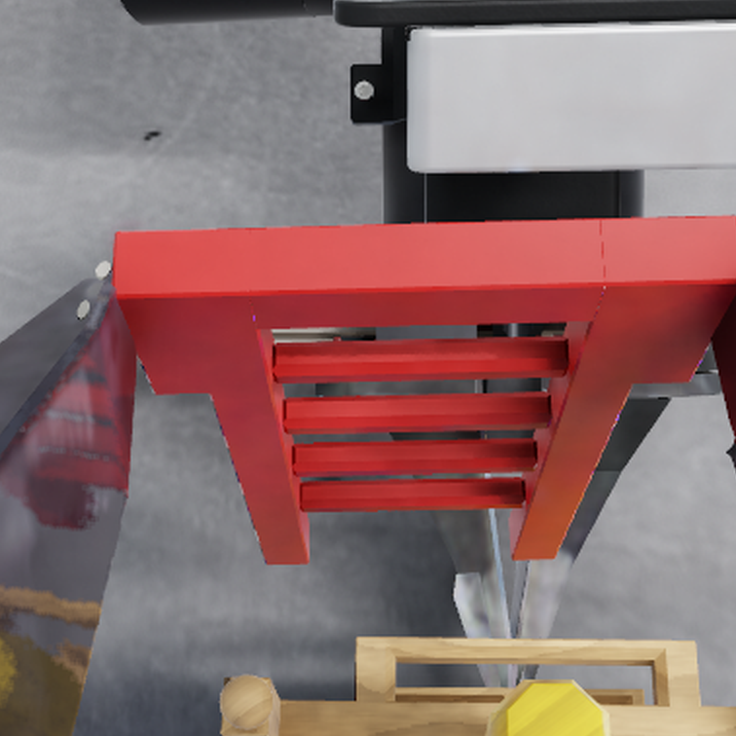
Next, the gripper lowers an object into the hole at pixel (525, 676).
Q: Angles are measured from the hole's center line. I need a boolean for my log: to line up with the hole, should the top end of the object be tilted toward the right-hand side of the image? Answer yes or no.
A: no
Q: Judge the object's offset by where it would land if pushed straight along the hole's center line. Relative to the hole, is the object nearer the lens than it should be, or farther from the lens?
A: Farther
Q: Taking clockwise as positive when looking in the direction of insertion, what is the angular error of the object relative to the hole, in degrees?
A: -2°
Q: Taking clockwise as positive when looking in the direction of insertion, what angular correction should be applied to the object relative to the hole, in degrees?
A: 2°
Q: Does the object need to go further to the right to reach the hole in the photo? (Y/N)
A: Y
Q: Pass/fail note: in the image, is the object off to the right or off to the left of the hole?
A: Off to the left
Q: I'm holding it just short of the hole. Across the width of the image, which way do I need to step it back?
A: To the right.
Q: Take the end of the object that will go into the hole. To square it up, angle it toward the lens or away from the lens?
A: Toward the lens
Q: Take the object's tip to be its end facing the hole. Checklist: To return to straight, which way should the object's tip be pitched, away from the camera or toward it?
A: The tip should be pitched 3° toward the camera.
